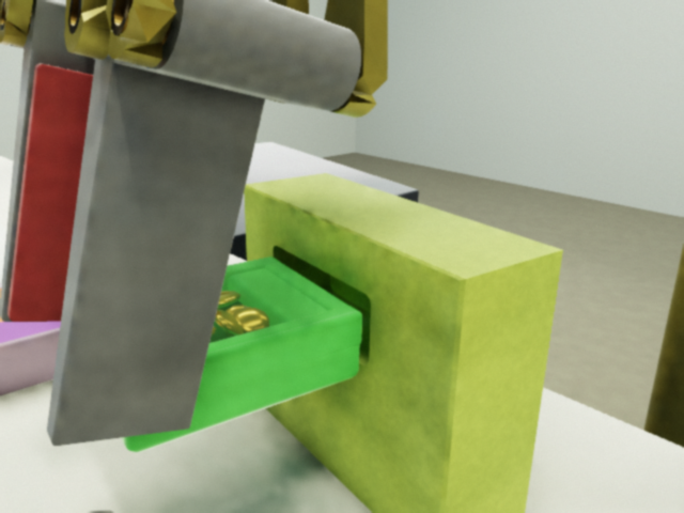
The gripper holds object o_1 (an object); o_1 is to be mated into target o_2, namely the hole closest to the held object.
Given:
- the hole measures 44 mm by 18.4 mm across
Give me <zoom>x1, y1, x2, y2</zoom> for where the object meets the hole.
<zoom>190, 190, 440, 440</zoom>
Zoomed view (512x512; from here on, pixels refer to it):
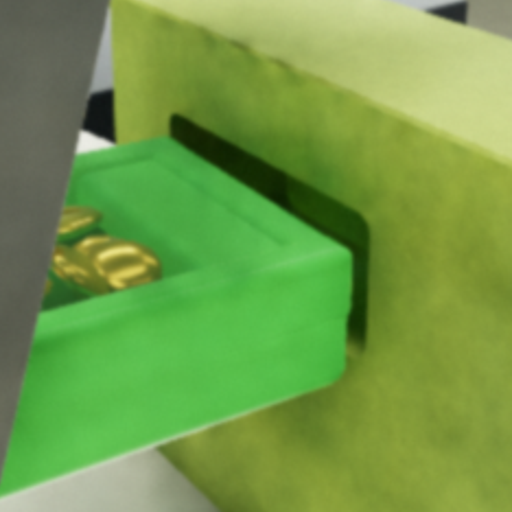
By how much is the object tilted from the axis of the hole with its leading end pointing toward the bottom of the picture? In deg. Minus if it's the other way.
0.8
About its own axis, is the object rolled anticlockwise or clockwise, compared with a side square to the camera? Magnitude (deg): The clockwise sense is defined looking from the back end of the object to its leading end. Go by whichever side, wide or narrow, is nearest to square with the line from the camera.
clockwise, 29.5 deg
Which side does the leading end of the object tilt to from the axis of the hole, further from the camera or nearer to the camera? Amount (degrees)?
nearer, 0.8 deg
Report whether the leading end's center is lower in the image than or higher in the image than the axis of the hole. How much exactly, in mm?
lower, 2.1 mm
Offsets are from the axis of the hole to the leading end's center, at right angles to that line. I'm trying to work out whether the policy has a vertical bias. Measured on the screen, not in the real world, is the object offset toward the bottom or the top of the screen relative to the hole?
Bottom
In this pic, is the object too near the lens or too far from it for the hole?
Too far
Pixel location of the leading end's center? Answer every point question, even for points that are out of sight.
[254, 246]
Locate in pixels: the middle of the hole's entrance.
[258, 227]
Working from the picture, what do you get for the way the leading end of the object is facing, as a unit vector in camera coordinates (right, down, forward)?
[0.82, -0.18, 0.54]
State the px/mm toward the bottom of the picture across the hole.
8.1
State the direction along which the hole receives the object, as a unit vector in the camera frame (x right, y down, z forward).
[0.81, -0.19, 0.55]
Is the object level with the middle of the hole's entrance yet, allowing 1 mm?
yes
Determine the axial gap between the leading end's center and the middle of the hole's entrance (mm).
0.9 mm
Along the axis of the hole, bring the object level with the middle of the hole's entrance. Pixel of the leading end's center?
[259, 244]
